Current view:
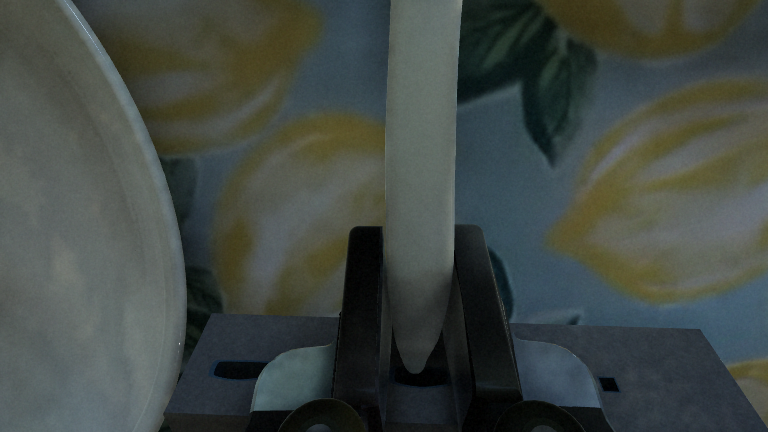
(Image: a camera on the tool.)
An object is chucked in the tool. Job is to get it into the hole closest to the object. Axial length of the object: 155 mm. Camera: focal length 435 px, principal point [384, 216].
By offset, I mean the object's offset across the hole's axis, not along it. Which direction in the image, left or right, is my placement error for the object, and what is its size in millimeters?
Left, 2 mm
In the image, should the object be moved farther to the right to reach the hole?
Yes
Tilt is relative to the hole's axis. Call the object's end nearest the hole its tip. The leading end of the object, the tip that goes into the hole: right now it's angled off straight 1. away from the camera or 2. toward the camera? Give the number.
2
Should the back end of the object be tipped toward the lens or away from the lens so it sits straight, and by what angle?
Toward the lens, 2°
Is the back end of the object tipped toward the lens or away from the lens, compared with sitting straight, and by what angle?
Away from the lens, 2°
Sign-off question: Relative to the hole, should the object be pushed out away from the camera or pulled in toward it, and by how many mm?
In toward the camera, 2 mm
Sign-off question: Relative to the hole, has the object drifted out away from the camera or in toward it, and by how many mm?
Out away from the camera, 2 mm
